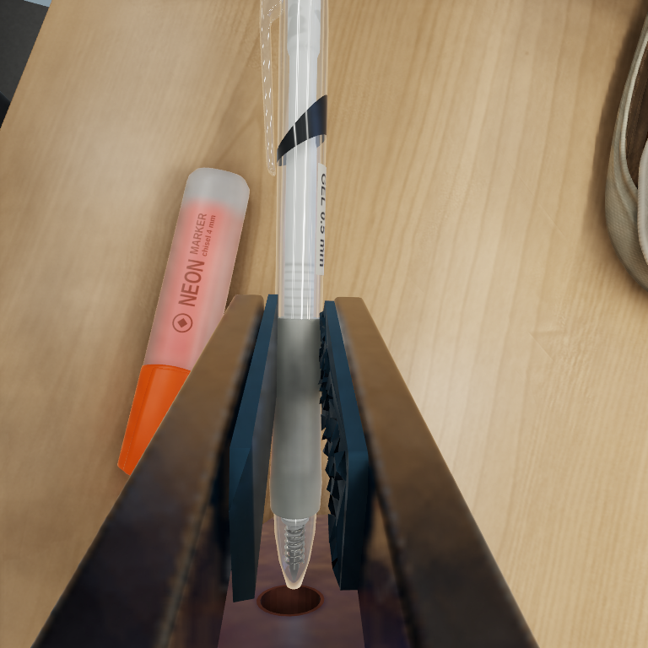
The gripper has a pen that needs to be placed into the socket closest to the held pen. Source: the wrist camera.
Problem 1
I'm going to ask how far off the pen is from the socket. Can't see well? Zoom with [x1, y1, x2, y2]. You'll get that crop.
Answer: [170, 378, 440, 648]
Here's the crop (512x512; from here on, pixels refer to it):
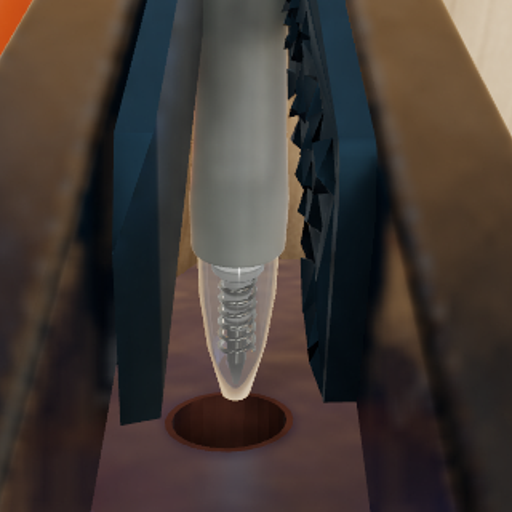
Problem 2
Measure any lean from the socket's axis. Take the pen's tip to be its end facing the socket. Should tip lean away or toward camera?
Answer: toward
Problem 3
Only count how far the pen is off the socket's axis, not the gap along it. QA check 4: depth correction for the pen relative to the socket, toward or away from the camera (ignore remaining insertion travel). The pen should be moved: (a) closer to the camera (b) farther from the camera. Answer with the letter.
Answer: a
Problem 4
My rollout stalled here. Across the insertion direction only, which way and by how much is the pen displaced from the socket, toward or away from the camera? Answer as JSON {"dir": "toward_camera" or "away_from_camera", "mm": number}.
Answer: {"dir": "away_from_camera", "mm": 2}
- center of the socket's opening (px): (229, 419)
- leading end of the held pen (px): (235, 391)
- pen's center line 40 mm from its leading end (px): (240, 53)
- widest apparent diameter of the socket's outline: 115 px
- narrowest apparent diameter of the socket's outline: 54 px
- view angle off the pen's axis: 56 degrees
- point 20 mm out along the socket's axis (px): (231, 235)
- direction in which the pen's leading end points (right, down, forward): [-0.02, 1.00, 0.07]
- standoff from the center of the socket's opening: 2 mm
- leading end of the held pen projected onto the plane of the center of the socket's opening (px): (235, 411)
